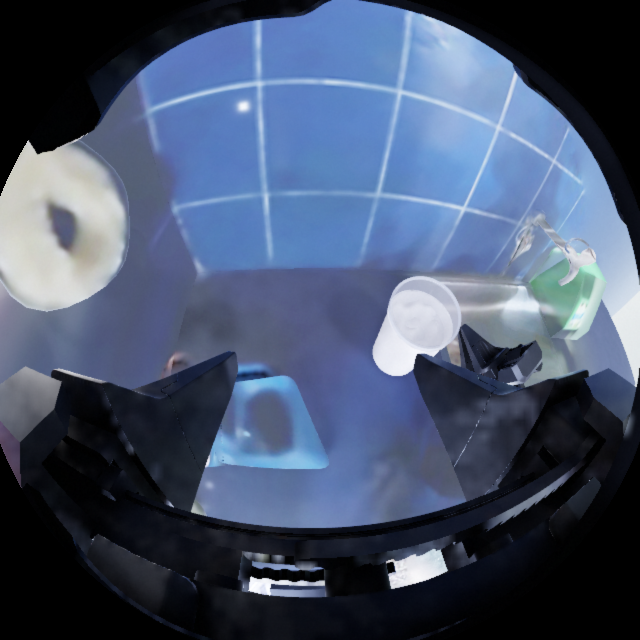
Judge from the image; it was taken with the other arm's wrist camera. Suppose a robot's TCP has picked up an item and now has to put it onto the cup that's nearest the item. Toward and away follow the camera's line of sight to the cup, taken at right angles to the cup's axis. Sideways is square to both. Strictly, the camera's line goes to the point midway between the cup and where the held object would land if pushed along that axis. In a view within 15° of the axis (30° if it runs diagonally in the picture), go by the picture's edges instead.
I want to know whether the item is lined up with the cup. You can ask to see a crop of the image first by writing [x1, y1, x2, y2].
[370, 260, 500, 390]
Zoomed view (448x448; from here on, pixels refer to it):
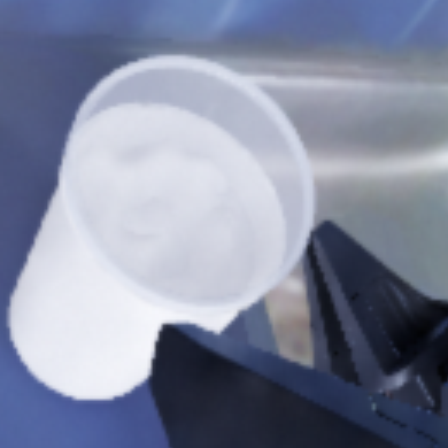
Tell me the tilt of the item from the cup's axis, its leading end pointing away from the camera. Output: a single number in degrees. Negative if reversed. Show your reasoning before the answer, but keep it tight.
If it were straight, the item would be seen about 44° from end-on
It's seen about 31° from end-on
Its back end leans 44 - 31 = 13° nearer to the camera, so its leading end points further from the camera
=> +13
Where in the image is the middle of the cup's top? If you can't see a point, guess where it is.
(178, 201)
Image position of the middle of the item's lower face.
(190, 181)
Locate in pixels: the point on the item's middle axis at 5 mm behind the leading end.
(194, 177)
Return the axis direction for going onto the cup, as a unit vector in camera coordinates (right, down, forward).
[-0.06, 0.53, 0.84]
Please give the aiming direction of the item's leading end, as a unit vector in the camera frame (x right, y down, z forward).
[0.07, 0.35, 0.93]
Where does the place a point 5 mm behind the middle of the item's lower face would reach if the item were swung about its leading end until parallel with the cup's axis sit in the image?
(195, 175)
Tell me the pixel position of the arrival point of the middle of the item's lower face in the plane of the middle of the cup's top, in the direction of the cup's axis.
(178, 199)
